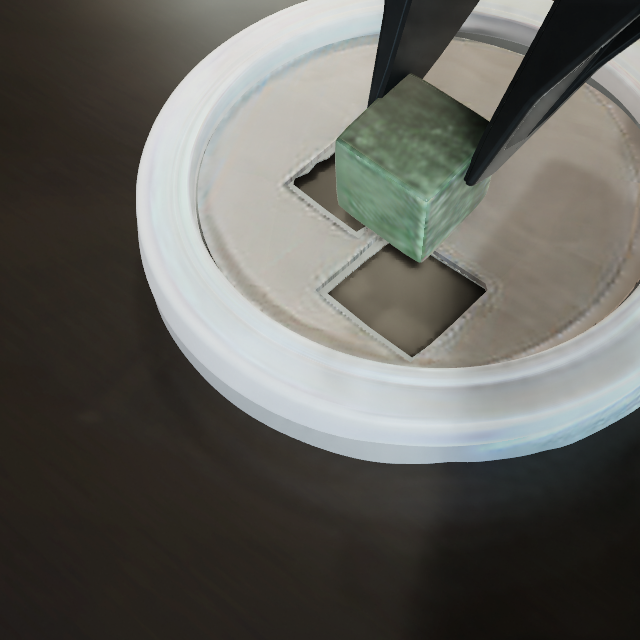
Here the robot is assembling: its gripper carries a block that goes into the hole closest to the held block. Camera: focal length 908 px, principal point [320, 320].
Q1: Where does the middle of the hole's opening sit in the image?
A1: [401, 289]

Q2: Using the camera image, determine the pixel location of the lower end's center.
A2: [411, 201]

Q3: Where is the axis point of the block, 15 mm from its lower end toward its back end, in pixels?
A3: [414, 168]

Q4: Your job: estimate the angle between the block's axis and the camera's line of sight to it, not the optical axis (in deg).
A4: 34

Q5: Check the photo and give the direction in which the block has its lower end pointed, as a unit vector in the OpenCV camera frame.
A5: [0.04, 0.45, 0.89]

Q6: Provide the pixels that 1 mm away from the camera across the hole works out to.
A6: 2.8

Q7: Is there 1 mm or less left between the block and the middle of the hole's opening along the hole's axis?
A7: No

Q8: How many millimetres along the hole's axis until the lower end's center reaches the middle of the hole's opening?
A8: 22.2 mm

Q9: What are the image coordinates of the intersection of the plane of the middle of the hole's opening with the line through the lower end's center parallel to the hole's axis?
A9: [409, 252]

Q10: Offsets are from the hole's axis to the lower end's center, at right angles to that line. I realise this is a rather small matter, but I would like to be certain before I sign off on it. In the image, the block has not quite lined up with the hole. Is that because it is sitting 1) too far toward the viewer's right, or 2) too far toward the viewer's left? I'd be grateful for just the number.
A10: 1

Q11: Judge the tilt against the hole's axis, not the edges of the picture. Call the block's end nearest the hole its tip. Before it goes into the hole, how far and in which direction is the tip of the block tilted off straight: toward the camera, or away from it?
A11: 8° away from the camera

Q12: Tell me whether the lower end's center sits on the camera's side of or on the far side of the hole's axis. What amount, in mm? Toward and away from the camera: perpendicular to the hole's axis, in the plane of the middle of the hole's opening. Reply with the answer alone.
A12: 13.7 mm to the far side

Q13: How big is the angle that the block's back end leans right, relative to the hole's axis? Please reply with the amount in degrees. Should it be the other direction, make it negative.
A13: 1
